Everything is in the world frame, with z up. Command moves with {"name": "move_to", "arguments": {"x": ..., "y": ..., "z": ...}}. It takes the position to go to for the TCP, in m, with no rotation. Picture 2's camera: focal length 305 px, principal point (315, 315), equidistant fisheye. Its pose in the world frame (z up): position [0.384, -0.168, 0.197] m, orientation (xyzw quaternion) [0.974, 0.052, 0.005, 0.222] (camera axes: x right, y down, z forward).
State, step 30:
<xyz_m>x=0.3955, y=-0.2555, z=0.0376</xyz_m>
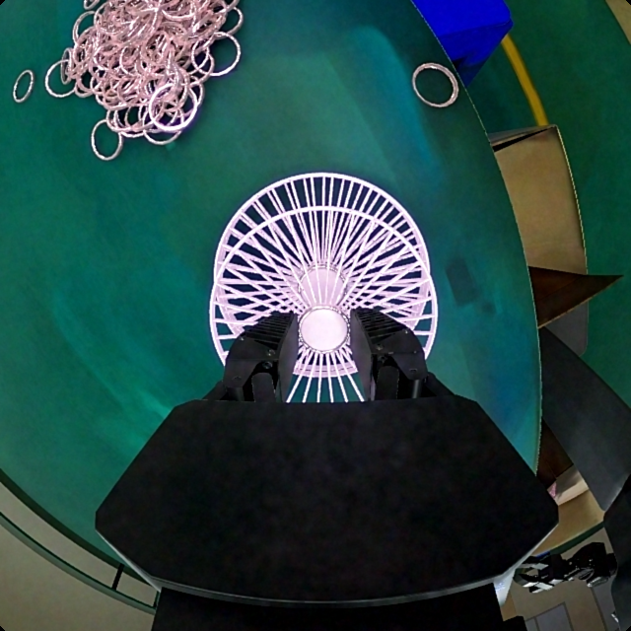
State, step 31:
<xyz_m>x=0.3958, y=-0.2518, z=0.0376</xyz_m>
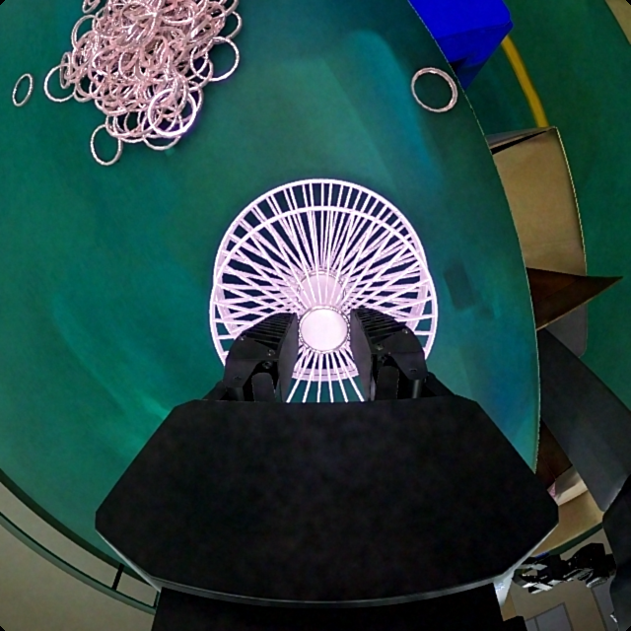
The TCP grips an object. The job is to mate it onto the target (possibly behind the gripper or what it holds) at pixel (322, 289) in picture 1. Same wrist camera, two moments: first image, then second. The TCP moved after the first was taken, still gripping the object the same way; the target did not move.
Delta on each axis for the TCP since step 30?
x=0.0003, y=0.0037, z=0.0000
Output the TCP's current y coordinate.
-0.2518
